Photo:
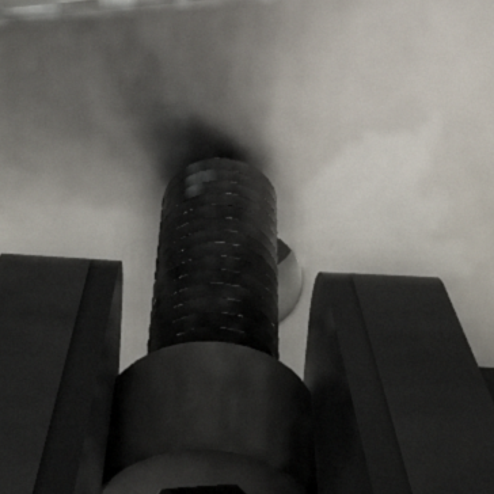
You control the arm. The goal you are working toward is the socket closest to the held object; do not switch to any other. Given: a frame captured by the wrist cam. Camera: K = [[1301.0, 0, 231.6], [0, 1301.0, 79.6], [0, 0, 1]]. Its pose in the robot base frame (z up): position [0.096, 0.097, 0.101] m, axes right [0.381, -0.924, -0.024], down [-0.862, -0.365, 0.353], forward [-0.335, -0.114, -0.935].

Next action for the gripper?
Tilt the held object's back end 12.4 degrees towards the camera, pivoting on its leading end. Shift the held object 2.0 mm right and 7.7 mm away from the camera. Then guide it straight in.

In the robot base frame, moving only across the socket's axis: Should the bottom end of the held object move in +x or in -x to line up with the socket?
-x

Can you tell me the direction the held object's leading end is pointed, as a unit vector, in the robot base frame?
[0.20, 0.09, -0.98]

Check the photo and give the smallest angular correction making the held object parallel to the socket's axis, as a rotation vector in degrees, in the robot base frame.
[-5, 11, 0]
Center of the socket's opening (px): (242, 282)
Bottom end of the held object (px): (219, 201)
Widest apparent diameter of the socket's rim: 118 px
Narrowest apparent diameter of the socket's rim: 103 px
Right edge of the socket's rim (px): (301, 285)
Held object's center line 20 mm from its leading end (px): (210, 413)
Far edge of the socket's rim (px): (239, 333)
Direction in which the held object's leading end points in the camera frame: [0.02, -0.55, 0.84]
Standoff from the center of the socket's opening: 2.2 mm
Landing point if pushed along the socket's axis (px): (220, 188)
